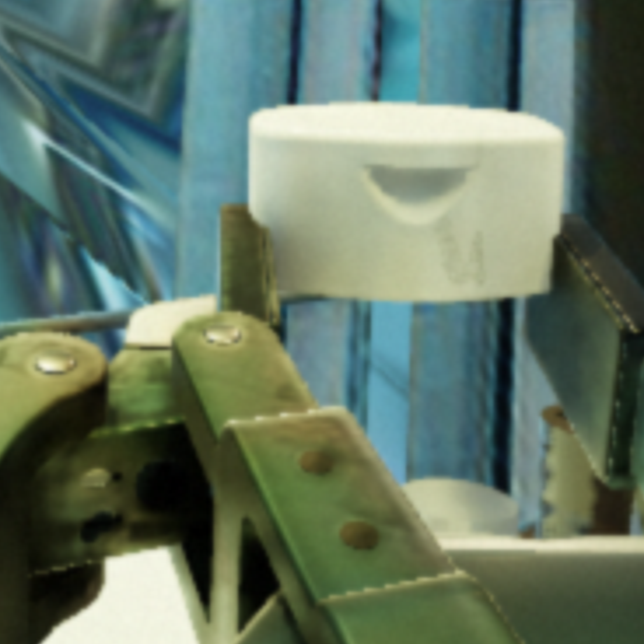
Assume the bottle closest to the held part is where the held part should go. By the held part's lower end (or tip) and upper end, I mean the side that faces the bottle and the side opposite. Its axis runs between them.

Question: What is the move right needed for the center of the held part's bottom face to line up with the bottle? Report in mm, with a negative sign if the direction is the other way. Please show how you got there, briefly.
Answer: Lower end at (399, 270), bottle at (456, 498)
Gap along the axis ≈ 32.4 mm
Pushed straight on, it lands at (394, 492)
Its miss has a component of 62.0 px left
Scale that way ≈ 6.88 px/mm
Offset = 62.0 / 6.88 = 9.0 mm
=> +9.0

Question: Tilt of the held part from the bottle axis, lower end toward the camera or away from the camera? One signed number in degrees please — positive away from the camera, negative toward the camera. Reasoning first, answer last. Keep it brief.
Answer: If it were straight, the held part would be seen about 83° from end-on
It's seen about 73° from end-on
Its upper end leans 83 - 73 = 10° toward the camera, so its lower end points away from the camera
=> +10
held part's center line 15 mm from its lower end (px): (402, 172)
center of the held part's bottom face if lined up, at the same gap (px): (459, 273)
